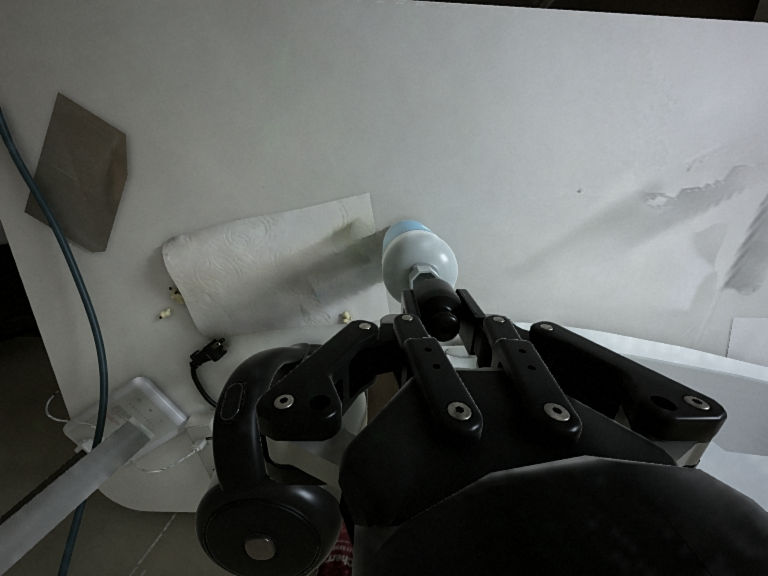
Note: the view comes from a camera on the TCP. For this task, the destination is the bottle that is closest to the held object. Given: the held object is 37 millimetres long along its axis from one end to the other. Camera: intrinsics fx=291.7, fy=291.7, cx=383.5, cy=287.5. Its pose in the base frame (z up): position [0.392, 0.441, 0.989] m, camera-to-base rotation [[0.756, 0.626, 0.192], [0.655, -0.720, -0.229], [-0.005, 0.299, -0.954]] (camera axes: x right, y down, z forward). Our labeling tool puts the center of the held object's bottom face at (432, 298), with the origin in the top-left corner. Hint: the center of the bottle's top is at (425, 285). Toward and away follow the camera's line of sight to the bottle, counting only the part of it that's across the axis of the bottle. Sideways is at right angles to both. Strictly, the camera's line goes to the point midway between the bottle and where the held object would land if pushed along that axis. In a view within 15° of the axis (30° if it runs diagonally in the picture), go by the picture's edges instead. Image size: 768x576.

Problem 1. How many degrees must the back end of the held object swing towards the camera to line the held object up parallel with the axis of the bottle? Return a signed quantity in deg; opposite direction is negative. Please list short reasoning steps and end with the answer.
Leading end at (432, 298)
30 mm back along its center line: (442, 323)
If it were straight, that would be at (441, 318)
The difference has a component of 5.1 px away from the camera
At about 1.81 px/mm, that's 5.1 / 1.81 = 2.8 mm
Its back end leans asin(2.8 / 30) = 5° that way, so its leading end points towards the camera
Answer: 5
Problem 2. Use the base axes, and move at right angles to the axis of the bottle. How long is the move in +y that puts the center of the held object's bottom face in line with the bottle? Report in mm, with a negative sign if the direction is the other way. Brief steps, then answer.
Move right ≈ -0.1 mm, along [0.40, 0.92, 0.00]
Move away from the camera ≈ 1.6 mm, along [0.92, -0.40, 0.00]
y: -0.1 × 0.92 + 1.6 × -0.4 = -0.7 mm
Answer: -0.7
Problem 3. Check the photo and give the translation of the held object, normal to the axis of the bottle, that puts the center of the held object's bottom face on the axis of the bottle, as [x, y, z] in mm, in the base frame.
[1.4, -0.7, 0.0]
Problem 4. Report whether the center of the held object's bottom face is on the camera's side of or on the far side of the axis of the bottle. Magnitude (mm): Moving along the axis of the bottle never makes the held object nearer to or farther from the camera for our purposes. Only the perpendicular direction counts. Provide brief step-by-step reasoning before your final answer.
Leading end at (432, 298), bottle at (425, 285)
Gap along the axis ≈ 33.4 mm
Pushed straight on, it lands at (424, 283)
Its miss has a component of 2.1 px towards the camera
Scale that way ≈ 1.33 px/mm
Offset = 2.1 / 1.33 = 1.6 mm
Answer: 1.6 mm to the camera's side
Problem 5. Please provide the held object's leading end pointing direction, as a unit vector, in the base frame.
[-0.08, 0.06, -1.00]
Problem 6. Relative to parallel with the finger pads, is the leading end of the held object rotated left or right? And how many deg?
0°
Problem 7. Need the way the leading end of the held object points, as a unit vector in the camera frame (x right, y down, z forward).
[-0.02, -0.39, 0.92]
